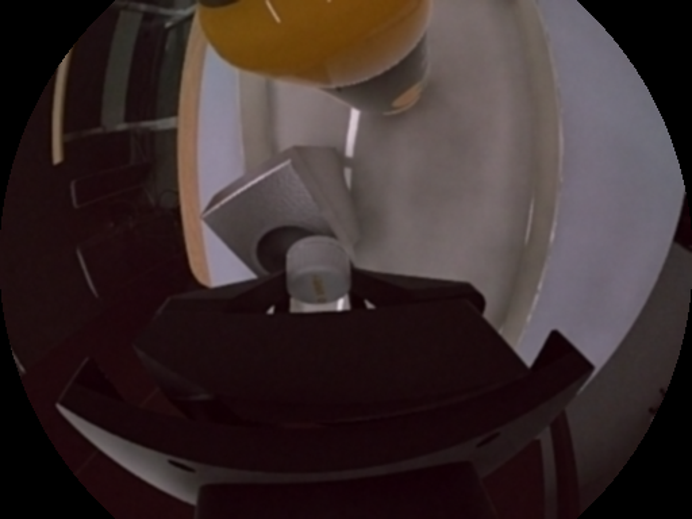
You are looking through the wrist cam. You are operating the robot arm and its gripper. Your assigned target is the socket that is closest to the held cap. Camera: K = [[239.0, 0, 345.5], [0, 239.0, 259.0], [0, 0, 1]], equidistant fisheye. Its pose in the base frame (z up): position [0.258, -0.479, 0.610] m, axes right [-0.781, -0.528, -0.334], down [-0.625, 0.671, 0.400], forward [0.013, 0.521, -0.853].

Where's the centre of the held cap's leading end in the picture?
(317, 257)

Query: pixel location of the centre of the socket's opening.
(290, 254)

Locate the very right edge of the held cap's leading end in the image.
(347, 257)

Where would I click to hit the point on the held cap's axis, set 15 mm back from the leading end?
(318, 281)

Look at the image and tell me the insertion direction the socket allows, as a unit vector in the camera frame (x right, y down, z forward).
[-0.14, -0.67, 0.73]

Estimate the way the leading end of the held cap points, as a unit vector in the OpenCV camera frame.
[-0.11, -0.75, 0.65]

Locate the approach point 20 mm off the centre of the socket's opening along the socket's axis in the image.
(289, 283)

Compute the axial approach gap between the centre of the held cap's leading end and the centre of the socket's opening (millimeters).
3.4 mm

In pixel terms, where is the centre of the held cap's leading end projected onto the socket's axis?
(290, 259)

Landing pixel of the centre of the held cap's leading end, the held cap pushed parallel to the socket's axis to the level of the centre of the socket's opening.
(317, 253)

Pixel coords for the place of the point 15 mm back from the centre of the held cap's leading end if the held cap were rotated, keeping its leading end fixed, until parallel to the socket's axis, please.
(319, 279)

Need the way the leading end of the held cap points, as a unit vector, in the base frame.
[0.57, -0.11, -0.82]

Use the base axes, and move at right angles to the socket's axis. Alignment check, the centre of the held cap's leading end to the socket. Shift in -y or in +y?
+y

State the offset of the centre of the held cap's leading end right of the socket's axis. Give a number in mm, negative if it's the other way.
13.8

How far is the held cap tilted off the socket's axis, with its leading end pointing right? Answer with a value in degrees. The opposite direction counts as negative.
1

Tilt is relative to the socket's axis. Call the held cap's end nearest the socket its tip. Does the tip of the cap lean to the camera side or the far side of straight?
It leans to the camera side, by 7°.

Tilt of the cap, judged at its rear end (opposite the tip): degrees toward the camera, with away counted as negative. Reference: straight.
-7°

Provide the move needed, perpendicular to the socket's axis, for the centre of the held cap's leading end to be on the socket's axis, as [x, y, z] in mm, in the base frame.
[10.2, 6.6, 6.5]

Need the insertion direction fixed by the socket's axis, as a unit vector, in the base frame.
[0.54, 0.00, -0.84]

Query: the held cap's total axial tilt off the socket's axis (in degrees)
7 degrees
